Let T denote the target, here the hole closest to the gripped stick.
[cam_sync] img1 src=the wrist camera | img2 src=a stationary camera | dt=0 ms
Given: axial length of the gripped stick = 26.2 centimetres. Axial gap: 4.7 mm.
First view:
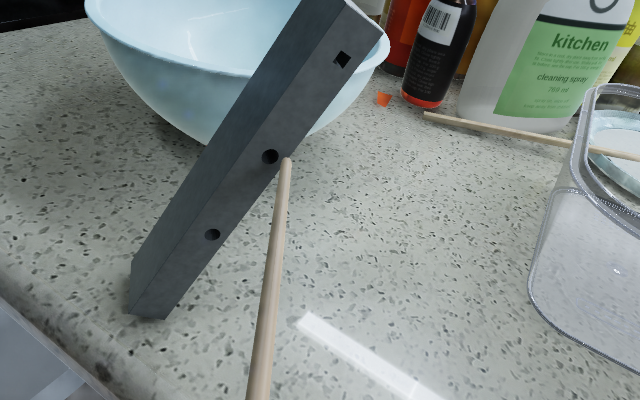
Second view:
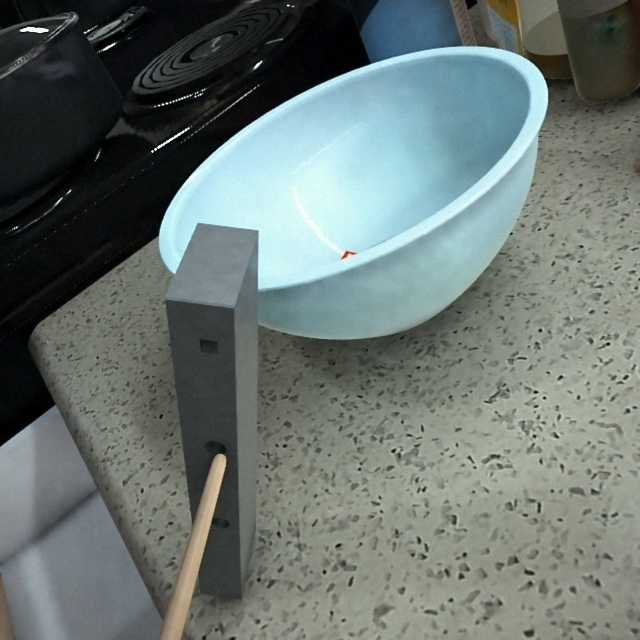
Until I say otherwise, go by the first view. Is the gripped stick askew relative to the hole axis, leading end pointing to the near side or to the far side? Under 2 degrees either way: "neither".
Near side

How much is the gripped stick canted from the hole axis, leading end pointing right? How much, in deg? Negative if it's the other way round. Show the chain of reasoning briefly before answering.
Leading end at [286, 158]
50 mm back along its center line: [269, 303]
If it were straight, that would be at [329, 273]
The difference has a component of 69.0 px left
At about 3.86 px/mm, that's 69.0 / 3.86 = 17.9 mm
Its tail end leans asin(17.9 / 50) = 21° that way, so its leading end points right
Final answer: 21

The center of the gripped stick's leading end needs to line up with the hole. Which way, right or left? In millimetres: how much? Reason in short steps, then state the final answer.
Leading end at [286, 158], hole at [270, 156]
Gap along the axis ≈ 4.7 mm
Pushed straight in, it lands at [283, 150]
Its miss has a component of 14.9 px right
Scale that way ≈ 2.93 px/mm
Offset = 14.9 / 2.93 = 5.1 mm
Final answer: 5.1 mm left

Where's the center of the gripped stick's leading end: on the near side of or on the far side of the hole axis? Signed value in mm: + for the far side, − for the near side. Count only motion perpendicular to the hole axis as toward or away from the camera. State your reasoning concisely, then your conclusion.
The first view: leading end at [286, 158], hole at [270, 156]
The second view: leading end at [221, 454], hole at [215, 448]
Let g be the gap along the axis, d the offset away from the first view's camera, and s the offset to the right in the first view
s ≈ 5.1 mm
In the first view it looks 2.3 mm out along the axis: 0.59 g + 0.8 d - 0.02 s = 2.3
In the second view it looks 2.0 mm across the axis (right is positive): 0.88 d + 0.48 s = 2.0
Solving: g = 4.8 mm, d = -0.5 mm
Final answer: -0.5

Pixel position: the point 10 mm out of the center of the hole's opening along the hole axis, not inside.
[275, 174]

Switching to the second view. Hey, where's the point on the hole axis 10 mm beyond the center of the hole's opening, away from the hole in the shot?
[206, 478]

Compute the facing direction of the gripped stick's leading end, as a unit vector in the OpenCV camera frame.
[0.22, -0.89, 0.40]

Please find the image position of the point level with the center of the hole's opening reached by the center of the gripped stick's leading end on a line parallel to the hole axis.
[225, 440]

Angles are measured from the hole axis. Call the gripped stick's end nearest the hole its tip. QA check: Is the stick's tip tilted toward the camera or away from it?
The tip is tilted 24° toward the camera.

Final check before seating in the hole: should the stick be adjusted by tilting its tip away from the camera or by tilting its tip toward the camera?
It should be adjusted by tilting its tip 24° away from the camera.

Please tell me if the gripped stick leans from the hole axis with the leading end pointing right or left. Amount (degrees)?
1 degree right

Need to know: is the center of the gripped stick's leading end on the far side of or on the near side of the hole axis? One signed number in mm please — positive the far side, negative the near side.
-4.7

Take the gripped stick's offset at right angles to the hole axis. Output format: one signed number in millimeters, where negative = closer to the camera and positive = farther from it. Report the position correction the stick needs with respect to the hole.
4.7

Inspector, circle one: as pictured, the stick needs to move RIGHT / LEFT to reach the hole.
Left

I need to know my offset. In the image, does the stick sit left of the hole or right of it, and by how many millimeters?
Right of it, 2.1 mm
